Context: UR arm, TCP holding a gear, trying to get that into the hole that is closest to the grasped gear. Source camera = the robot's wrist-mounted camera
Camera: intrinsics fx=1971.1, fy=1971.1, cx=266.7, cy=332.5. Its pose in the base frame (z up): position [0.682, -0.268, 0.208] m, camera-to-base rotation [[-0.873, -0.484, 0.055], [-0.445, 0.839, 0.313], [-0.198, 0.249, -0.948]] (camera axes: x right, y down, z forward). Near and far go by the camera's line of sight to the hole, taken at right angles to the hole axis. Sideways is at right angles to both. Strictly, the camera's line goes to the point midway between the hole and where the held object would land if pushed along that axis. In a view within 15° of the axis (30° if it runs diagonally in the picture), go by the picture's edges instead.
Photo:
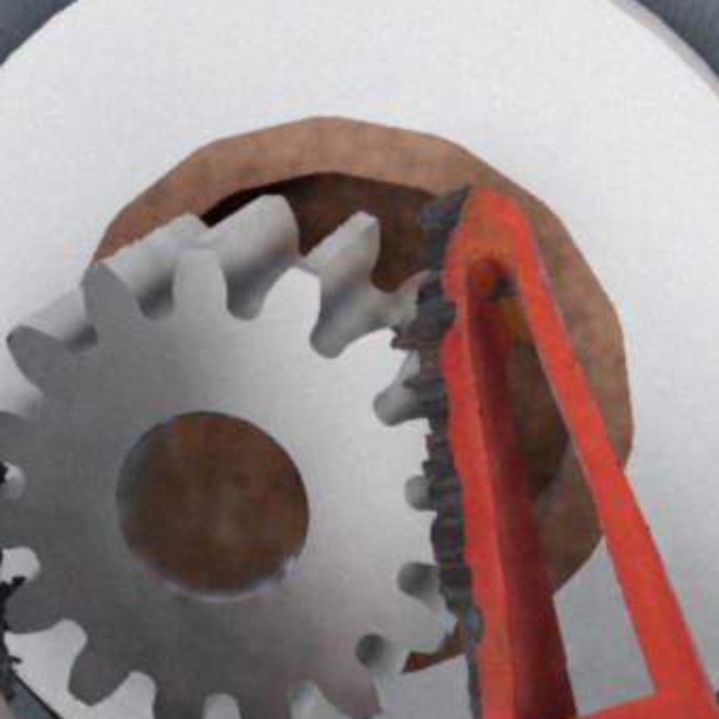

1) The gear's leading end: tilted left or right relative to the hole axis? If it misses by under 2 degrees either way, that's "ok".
right
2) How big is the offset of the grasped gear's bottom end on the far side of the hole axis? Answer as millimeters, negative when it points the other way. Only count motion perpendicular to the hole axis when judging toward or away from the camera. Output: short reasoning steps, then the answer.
Leading end at [283, 425], hole at [337, 406]
Gap along the axis ≈ 21.2 mm
Pushed straight in, it lands at [323, 363]
Its miss has a component of 28.9 px to the near side
Scale that way ≈ 9.33 px/mm
Offset = 28.9 / 9.33 = 3.1 mm
So: -3.1
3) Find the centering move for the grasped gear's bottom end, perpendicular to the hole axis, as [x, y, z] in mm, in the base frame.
[-3.4, 3.2, 0.0]
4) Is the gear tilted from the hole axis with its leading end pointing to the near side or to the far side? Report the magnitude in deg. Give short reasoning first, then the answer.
Leading end at [283, 425]
20 mm back along its center line: [227, 489]
If it were straight, that would be at [236, 497]
The difference has a component of 2.2 px to the near side
At about 11.34 px/mm, that's 2.2 / 11.34 = 0.2 mm
Its rear end leans asin(0.2 / 20) = 1° that way, so its leading end points to the far side
So: far side, 1 degree
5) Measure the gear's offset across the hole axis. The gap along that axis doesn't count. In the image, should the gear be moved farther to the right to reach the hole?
Yes
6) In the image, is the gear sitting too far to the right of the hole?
No
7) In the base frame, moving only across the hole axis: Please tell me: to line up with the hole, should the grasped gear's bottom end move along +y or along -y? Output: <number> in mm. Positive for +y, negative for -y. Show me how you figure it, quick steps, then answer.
Move right ≈ 3.5 mm, along [-1.00, 0.05, 0.00]
Move to the far side ≈ 3.1 mm, along [0.05, 1.00, 0.00]
y: 3.5 × 0.05 + 3.1 × 1.0 = 3.3 mm
So: 3.3
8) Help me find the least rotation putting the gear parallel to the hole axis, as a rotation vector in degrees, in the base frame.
[-1, -3, 0]
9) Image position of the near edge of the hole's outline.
[459, 207]
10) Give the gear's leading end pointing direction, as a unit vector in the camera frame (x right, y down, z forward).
[0.23, -0.22, 0.95]
